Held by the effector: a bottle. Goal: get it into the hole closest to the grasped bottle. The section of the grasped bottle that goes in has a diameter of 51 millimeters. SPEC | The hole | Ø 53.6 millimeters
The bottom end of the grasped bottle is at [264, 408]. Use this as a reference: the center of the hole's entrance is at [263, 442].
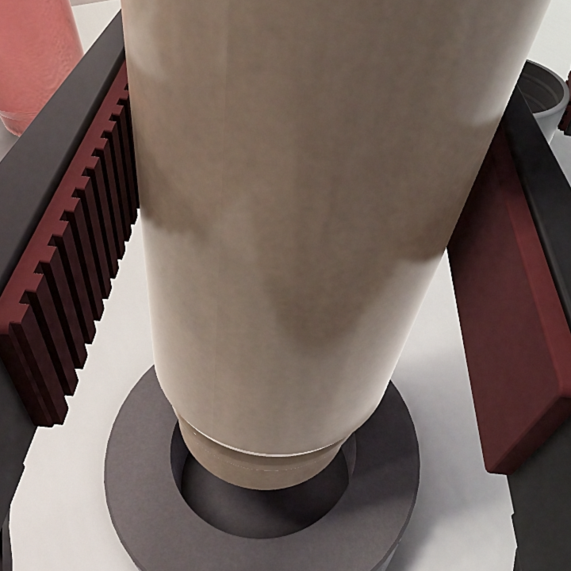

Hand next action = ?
Tilt the bottle's rear end 6 degrees left, pivoting on its leading end. Shift the bottle 4.1 mm closer to the camera. Then slide it straight in.
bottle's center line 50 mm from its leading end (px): [283, 286]
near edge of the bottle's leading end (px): [268, 490]
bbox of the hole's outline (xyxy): [170, 364, 356, 539]
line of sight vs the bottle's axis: 32 degrees
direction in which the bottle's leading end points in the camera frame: [-0.13, 0.69, 0.71]
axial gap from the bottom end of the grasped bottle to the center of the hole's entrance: 11.9 mm
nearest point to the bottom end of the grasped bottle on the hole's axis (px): [262, 422]
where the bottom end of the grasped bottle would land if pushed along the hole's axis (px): [264, 429]
